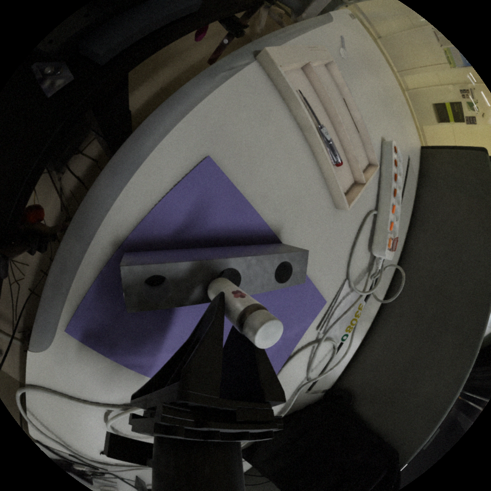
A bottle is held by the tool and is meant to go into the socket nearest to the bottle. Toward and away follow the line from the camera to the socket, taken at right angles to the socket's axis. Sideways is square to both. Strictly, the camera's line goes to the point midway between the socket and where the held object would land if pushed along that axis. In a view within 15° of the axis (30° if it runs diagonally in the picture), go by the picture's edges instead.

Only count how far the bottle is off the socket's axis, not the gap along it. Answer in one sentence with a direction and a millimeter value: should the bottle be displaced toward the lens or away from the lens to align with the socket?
It should be displaced 2.5 mm away from the lens.
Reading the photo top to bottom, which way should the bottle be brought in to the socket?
Toward the top
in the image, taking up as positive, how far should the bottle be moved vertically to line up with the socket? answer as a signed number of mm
+11.6 mm
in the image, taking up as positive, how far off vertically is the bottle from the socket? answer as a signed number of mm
-11.6 mm
